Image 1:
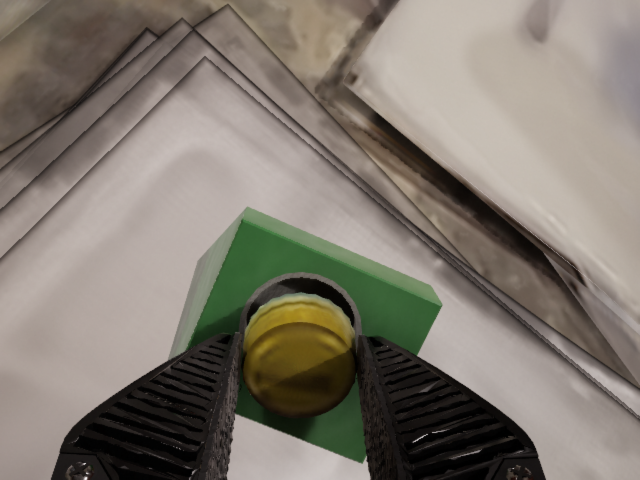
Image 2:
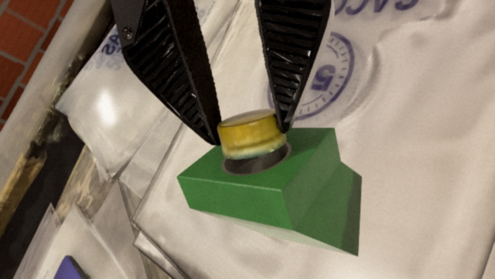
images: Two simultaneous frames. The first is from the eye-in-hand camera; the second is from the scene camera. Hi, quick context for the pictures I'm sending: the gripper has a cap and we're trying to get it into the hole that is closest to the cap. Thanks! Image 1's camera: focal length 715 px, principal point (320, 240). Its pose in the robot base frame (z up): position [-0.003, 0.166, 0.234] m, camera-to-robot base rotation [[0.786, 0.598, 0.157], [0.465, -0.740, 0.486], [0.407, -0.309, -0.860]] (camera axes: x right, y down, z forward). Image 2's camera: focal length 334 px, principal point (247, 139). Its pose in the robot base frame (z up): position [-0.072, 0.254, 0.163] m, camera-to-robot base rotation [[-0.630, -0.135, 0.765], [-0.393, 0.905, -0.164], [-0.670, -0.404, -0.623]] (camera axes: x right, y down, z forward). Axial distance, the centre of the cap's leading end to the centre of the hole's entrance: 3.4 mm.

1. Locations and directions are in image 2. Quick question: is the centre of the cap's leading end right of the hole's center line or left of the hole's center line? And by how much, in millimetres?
Right, 1 mm
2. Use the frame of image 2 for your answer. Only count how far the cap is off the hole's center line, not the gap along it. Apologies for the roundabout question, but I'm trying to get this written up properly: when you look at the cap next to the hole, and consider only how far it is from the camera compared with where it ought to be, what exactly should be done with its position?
Move it closer to the camera
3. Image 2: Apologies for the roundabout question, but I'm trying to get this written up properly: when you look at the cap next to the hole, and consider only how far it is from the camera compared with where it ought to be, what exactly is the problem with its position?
It's too far from the camera
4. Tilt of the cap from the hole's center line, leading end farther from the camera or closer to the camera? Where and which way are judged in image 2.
Closer
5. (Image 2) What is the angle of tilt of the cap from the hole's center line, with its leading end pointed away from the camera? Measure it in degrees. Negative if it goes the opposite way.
-8
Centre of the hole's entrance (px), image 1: (300, 331)
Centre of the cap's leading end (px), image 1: (299, 342)
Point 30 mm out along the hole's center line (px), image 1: (300, 379)
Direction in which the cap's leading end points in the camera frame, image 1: [-0.02, -0.37, 0.93]
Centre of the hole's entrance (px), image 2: (255, 155)
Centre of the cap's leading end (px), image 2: (254, 147)
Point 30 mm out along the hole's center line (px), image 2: (236, 91)
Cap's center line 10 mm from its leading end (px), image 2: (249, 125)
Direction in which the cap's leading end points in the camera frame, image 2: [0.24, 0.94, 0.24]
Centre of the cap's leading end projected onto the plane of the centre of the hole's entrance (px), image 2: (256, 153)
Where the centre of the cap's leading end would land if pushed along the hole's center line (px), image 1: (299, 337)
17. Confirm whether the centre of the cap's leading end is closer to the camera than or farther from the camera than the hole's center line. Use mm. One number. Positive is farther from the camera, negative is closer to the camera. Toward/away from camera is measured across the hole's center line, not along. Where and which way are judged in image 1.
2
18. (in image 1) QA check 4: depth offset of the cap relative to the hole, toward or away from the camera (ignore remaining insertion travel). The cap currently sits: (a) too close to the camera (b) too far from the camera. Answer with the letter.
b
